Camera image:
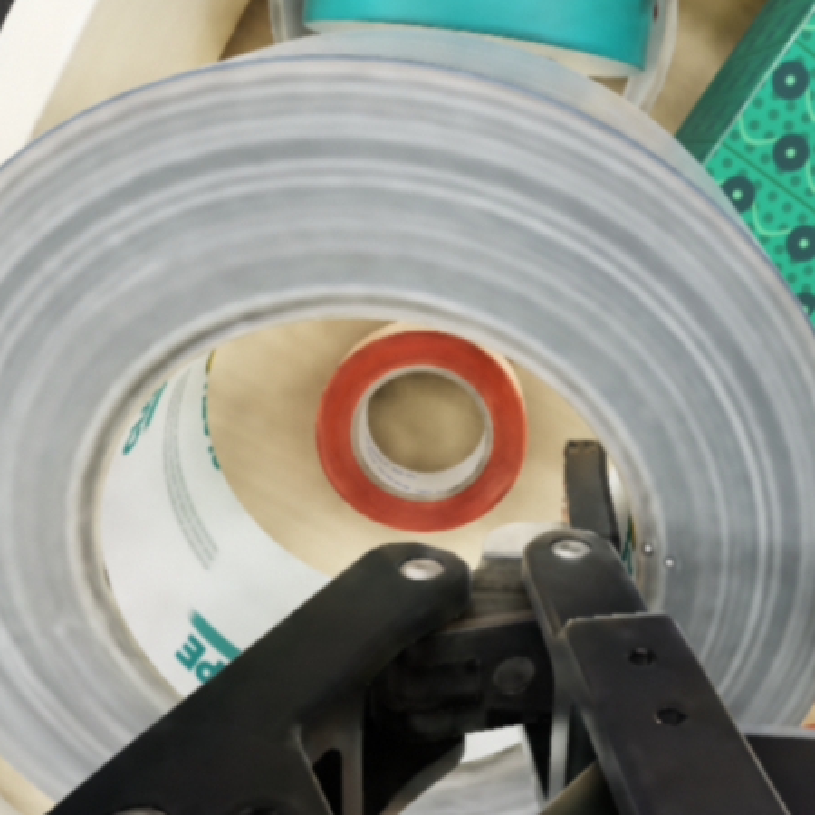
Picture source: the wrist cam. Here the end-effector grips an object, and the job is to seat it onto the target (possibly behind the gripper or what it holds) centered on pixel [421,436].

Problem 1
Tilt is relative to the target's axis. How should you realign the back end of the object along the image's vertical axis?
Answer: Tilt it up
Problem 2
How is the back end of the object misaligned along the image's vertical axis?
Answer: Tilted down
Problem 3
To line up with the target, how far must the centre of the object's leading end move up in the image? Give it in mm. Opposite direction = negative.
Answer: -21.1
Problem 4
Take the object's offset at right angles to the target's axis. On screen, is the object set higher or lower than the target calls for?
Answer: higher
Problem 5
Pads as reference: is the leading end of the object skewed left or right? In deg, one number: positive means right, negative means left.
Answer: 0
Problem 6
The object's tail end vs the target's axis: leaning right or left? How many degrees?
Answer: left, 3°
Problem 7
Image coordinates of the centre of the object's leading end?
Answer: (412, 426)
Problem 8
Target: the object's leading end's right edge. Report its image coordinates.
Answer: (790, 430)
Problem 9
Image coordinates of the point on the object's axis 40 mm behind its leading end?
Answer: (377, 540)
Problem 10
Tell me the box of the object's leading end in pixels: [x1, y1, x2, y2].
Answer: [31, 29, 792, 720]
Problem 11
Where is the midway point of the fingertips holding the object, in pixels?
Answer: (710, 499)
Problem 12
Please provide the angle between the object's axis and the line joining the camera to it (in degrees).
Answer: 26°
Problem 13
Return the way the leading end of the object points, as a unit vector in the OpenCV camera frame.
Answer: [0.02, -0.41, 0.91]
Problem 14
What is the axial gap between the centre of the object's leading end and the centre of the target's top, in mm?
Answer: 64.6 mm
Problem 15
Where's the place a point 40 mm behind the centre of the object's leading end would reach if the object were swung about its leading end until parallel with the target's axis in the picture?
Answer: (388, 501)
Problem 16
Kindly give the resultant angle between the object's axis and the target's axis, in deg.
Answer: 10°
